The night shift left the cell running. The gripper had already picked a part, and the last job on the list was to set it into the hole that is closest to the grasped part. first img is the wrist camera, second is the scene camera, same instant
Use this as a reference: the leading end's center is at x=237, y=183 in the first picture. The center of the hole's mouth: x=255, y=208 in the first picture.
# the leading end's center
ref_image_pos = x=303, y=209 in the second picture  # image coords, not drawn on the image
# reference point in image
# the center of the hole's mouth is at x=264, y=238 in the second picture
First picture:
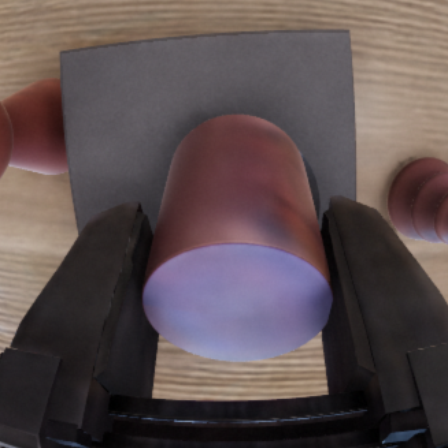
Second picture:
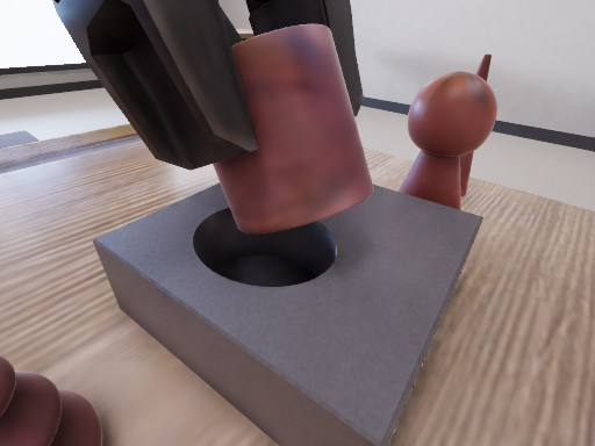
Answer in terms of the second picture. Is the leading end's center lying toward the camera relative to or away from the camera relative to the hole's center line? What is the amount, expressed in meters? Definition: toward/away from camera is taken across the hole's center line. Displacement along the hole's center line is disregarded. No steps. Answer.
toward, 0.0028 m
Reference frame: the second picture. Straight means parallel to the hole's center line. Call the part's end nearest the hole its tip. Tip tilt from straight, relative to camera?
19° toward the camera.
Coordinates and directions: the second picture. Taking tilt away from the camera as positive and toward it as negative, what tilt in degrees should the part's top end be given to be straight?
-19°
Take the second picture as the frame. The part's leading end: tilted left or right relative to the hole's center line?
right
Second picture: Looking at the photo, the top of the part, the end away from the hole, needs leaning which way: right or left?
right
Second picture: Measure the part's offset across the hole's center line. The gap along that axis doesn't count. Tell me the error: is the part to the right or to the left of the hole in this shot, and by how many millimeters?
To the right, 11.5 millimeters
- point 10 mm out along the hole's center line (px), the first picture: x=257, y=218
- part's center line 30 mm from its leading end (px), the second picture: x=269, y=102
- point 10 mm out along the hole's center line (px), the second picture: x=263, y=210
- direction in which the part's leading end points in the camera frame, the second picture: [0.30, 0.92, 0.25]
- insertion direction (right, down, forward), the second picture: [-0.03, 0.84, 0.54]
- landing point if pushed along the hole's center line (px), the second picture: x=301, y=243
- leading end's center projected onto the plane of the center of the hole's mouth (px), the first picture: x=237, y=174
